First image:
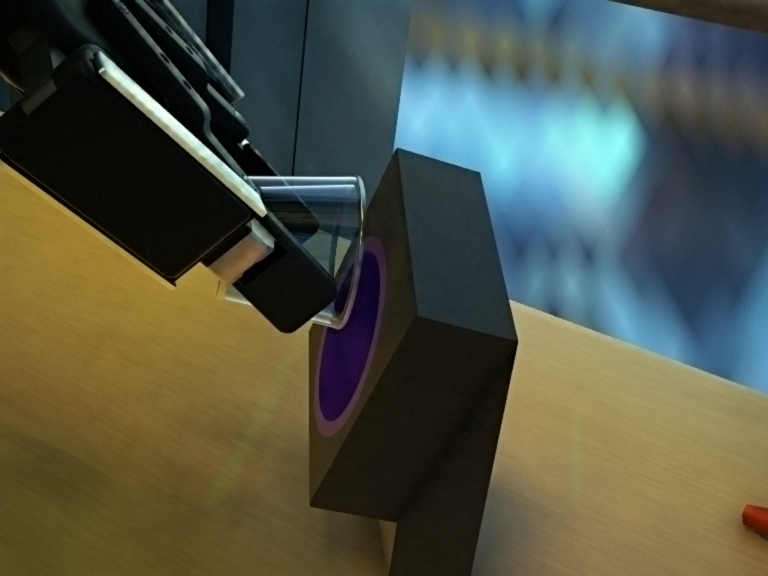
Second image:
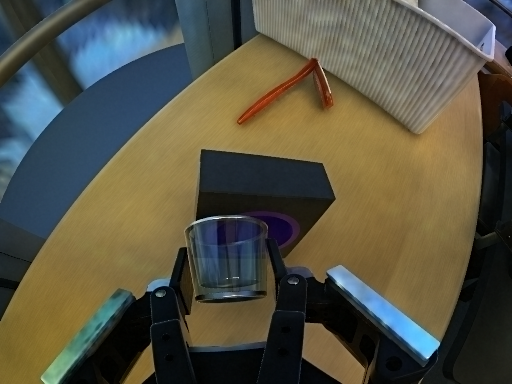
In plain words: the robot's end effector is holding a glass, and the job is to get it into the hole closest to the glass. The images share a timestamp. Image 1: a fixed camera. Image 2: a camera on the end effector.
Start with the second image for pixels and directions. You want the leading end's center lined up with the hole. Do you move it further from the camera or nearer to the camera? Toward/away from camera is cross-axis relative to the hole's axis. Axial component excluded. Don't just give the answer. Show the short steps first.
The second image: leading end at [226, 231], hole at [252, 237]
The first image: leading end at [348, 252], hole at [347, 335]
Let g be the gap along the axis, d the offset away from the second image's camera, and s the offset to the right in the second image
s ≈ -16.3 mm
In the second image it looks -5.1 mm out along the axis: 0.89 g + 0.45 d + 0.02 s = -5.1
In the first image it looks -25.7 mm across the axis (down is positive): 0.88 d + 0.47 s = -25.7
Solving: g = 5.0 mm, d = -20.5 mm
=> further
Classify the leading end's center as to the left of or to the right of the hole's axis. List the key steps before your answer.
Leading end at [226, 231], hole at [252, 237]
Gap along the axis ≈ 4.9 mm
Pushed straight in, it lands at [225, 224]
Its miss has a component of 25.6 px to the left
Scale that way ≈ 1.57 px/mm
Offset = 25.6 / 1.57 = 16.3 mm
=> left
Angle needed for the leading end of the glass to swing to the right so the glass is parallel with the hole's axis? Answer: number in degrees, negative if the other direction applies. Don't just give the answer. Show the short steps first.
Leading end at [226, 231]
30 mm back along its center line: [229, 282]
If it were straight, that would be at [229, 280]
The difference has a component of 0.0 px to the right
At about 1.84 px/mm, that's 0.0 / 1.84 = 0.0 mm
Its back end leans asin(0.0 / 30) = 0° that way
=> 0
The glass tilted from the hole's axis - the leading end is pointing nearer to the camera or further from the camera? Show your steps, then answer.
If it were straight, the glass would be seen about 62° from end-on
It's seen about 70° from end-on
Its back end leans 70 - 62 = 8° further from the camera, so its leading end points nearer to the camera
=> nearer
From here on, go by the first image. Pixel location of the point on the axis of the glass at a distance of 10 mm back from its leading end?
[317, 248]
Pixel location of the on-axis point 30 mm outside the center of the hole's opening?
[255, 313]
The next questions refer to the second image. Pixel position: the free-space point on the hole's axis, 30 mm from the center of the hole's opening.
[257, 280]
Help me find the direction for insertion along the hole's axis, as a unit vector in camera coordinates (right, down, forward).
[-0.11, -0.79, 0.60]
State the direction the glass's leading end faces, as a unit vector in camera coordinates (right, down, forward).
[-0.11, -0.87, 0.48]
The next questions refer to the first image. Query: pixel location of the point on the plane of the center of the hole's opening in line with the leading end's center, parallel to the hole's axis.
[362, 256]
